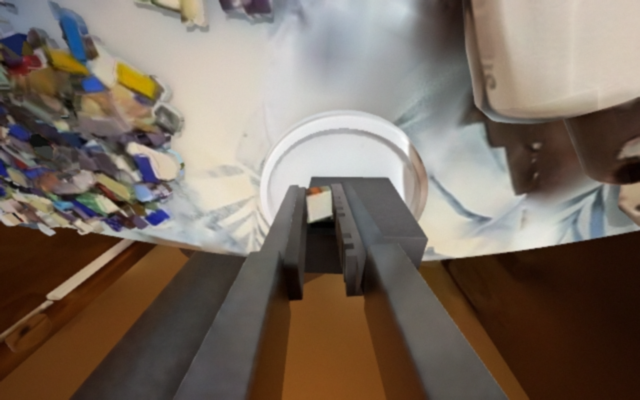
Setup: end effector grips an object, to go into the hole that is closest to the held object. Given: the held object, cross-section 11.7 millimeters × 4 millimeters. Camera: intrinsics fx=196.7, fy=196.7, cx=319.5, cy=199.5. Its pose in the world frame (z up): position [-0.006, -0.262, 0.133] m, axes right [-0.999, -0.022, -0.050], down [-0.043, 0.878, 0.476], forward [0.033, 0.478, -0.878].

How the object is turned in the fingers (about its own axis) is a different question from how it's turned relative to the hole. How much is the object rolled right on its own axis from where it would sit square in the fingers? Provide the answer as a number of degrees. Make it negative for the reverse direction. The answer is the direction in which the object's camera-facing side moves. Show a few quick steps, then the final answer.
Across its leading end, its midline runs from (306, 220) to (332, 216)
Square in the fingers, that would run from (306, 218) to (333, 218)
So it's rolled about 15° right
Answer: 15
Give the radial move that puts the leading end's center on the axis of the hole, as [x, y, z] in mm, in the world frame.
[-1.7, -0.1, -0.5]
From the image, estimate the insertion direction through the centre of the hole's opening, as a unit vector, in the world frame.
[-0.03, 1.00, 0.00]
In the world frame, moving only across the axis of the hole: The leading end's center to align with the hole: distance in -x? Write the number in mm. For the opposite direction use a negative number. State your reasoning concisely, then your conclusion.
Move right ≈ 1.7 mm, along [-1.00, -0.03, -0.05]
Move away from the camera ≈ 0.4 mm, along [0.05, 0.00, -1.00]
x: 1.7 × -1.0 + 0.4 × 0.05 = -1.7 mm
Answer: 1.7
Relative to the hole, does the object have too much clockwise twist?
No.
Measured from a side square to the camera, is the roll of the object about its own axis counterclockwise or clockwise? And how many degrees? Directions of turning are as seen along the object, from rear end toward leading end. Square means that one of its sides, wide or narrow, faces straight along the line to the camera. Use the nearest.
16° counterclockwise
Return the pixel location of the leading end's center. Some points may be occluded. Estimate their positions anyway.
(319, 218)
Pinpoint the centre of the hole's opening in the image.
(323, 224)
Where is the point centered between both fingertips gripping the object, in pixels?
(320, 197)
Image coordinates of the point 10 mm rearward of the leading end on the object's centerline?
(319, 198)
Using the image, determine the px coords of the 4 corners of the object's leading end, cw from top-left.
(305, 218), (331, 213), (334, 218), (307, 223)
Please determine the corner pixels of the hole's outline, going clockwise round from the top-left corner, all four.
(310, 221), (337, 222), (338, 228), (309, 227)
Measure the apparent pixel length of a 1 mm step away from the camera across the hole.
1.3
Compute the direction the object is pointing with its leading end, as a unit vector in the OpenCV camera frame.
[0.01, 0.88, 0.48]
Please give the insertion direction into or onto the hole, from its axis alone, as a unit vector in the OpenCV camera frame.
[0.01, 0.88, 0.48]
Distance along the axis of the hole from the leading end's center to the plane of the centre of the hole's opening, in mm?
3.7 mm
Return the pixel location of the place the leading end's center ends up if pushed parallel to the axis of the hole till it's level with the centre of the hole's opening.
(320, 225)
